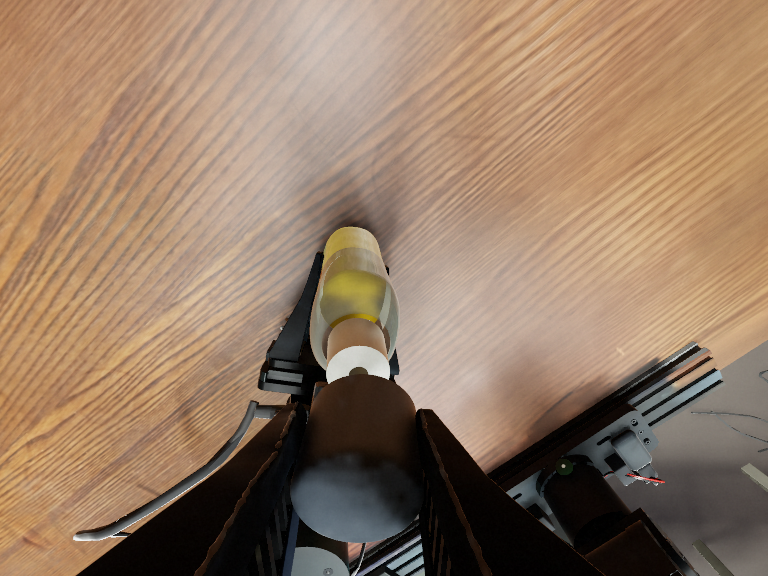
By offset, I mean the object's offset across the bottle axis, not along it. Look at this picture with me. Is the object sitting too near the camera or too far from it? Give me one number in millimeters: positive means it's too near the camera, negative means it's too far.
+9.1 mm

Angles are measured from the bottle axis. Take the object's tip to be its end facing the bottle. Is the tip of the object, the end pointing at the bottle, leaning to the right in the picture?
Yes

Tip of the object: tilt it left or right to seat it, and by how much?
Left by 6°

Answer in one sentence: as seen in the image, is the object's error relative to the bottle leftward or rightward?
Its error is rightward.

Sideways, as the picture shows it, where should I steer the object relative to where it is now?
Further left
